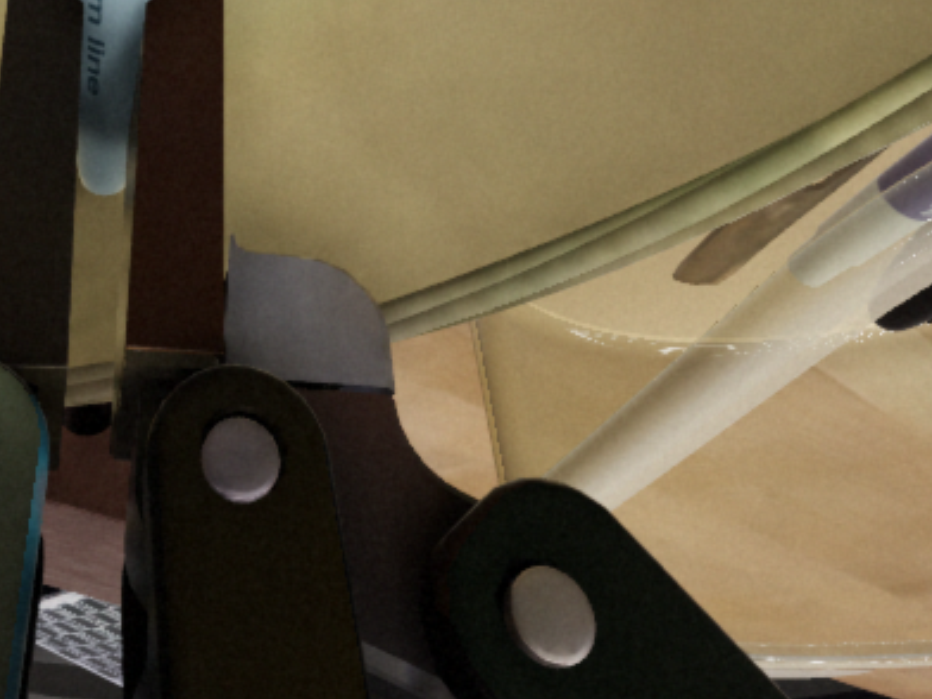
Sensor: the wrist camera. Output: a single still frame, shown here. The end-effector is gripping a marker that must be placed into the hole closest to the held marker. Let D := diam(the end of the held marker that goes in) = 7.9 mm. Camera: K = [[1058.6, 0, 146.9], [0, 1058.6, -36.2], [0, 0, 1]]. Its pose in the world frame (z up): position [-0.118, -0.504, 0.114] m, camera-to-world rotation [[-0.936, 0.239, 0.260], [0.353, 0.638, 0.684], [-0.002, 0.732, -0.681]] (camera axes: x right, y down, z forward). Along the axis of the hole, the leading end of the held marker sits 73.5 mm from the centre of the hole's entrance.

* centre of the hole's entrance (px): [86, 403]
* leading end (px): [104, 177]
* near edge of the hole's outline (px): [83, 436]
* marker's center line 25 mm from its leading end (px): [114, 30]
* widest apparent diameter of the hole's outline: 64 px
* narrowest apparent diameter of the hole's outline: 62 px
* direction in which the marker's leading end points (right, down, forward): [-0.07, 0.70, 0.71]
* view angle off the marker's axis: 34°
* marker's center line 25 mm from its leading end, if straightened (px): [116, 37]
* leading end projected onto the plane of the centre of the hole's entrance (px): [82, 418]
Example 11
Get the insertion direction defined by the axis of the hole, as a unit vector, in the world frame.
[0.42, 0.91, 0.00]
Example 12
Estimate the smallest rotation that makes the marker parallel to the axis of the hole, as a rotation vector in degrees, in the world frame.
[-2, 1, -1]
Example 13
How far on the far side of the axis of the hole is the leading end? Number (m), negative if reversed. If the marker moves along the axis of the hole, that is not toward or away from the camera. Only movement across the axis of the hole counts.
-0.002
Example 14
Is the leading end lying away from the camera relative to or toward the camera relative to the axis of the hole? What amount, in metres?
toward, 0.002 m
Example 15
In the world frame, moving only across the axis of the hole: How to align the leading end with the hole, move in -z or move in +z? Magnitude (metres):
-z, 0.002 m
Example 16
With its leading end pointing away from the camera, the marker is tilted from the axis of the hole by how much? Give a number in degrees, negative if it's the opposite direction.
-2
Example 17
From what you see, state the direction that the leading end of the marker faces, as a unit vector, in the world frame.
[0.41, 0.91, 0.04]
